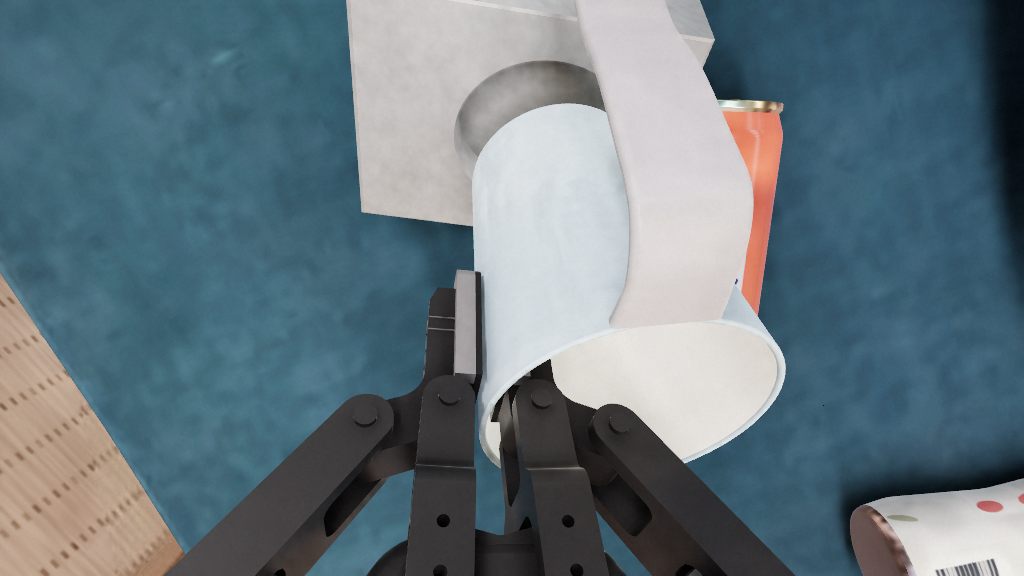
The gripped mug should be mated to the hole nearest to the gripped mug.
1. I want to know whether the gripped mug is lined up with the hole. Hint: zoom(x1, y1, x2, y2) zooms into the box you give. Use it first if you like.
zoom(310, 10, 870, 570)
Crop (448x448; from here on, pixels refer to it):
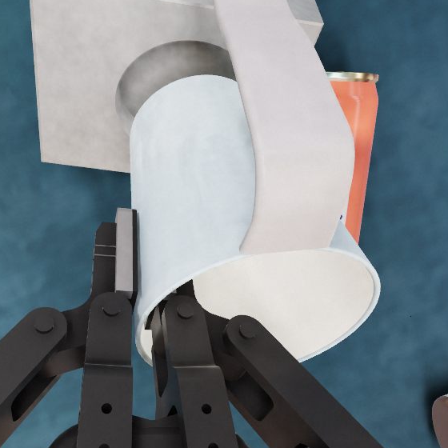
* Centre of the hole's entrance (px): x=185, y=106
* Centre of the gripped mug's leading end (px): x=195, y=133
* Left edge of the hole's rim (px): x=115, y=108
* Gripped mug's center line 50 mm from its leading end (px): x=219, y=208
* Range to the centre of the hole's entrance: 22.5 cm
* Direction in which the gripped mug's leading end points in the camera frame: [-0.15, -0.73, 0.67]
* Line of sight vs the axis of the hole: 36°
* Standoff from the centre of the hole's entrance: 7.6 mm
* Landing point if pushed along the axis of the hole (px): x=195, y=122

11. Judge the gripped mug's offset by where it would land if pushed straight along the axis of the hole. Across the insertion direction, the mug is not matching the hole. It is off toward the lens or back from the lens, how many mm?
Back from the lens, 9.5 mm.

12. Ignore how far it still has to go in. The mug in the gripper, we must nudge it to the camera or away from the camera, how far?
To the camera, 9.5 mm.

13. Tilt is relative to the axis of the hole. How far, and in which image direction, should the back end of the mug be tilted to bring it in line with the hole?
10° to the left

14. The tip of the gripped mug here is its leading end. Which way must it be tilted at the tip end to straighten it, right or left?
right

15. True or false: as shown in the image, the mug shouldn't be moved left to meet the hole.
False

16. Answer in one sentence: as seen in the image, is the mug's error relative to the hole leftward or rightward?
Its error is rightward.

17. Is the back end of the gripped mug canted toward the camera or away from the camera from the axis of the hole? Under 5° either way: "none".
none

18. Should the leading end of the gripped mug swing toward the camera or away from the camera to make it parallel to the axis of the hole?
Toward
